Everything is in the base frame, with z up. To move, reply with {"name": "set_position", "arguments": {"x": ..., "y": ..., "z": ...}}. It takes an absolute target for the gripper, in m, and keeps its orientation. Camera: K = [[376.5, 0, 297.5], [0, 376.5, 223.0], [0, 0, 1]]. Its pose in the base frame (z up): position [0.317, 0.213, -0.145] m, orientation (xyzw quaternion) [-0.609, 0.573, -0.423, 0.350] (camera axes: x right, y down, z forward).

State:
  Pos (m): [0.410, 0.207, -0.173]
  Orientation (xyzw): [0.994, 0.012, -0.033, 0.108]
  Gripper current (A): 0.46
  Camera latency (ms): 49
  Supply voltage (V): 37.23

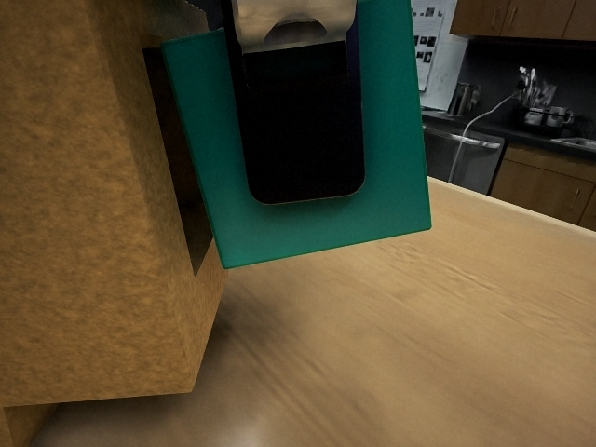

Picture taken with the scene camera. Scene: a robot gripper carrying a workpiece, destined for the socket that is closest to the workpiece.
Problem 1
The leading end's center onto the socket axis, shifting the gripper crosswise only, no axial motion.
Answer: {"name": "set_position", "arguments": {"x": 0.410, "y": 0.207, "z": -0.171}}
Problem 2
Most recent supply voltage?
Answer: 37.23 V
